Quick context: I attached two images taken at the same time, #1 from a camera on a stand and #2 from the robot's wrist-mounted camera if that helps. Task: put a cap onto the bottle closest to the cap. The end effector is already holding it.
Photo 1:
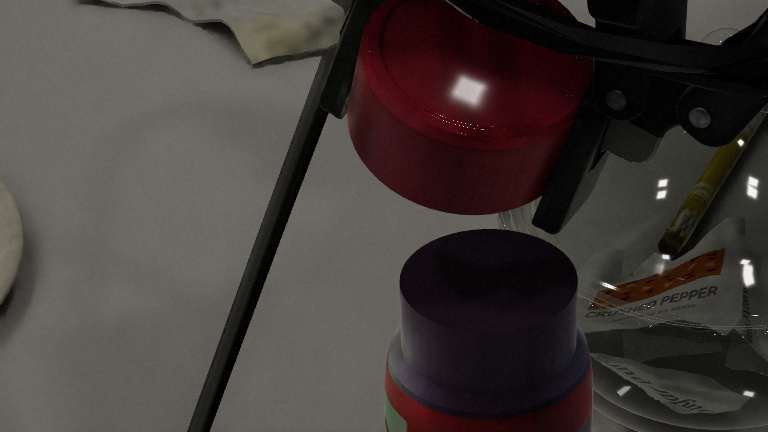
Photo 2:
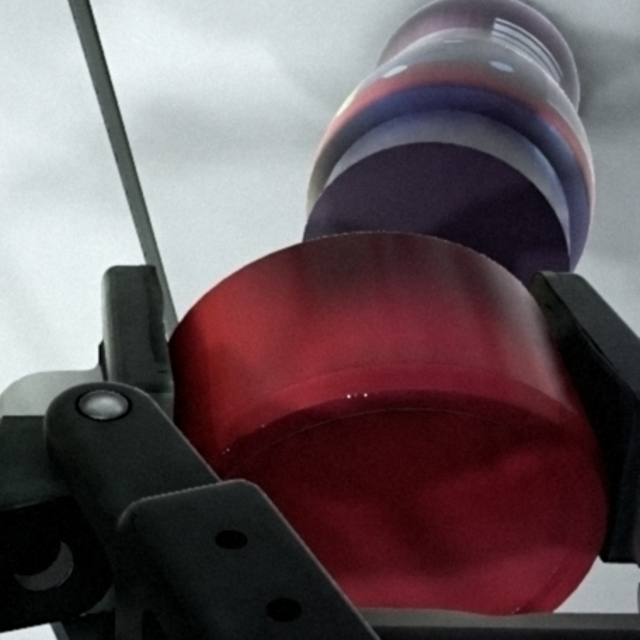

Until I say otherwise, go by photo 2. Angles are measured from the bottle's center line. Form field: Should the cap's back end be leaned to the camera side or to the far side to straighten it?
The back end should be leaned 10° to the camera side.

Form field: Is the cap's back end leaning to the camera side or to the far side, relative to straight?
The back end leans 10° to the far side.

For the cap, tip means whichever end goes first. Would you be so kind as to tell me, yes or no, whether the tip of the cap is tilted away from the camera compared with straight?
No

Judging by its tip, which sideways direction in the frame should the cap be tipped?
Right

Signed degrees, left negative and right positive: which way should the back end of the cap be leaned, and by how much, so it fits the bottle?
-19°

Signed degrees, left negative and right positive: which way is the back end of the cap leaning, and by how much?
+19°

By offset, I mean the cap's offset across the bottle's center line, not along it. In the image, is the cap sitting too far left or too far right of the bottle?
Left

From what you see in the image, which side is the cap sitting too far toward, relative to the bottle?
The left

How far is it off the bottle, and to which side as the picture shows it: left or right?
6.2 mm to the left

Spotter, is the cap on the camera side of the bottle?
No

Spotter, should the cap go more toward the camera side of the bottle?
Yes

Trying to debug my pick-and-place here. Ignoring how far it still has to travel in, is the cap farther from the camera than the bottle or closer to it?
Farther
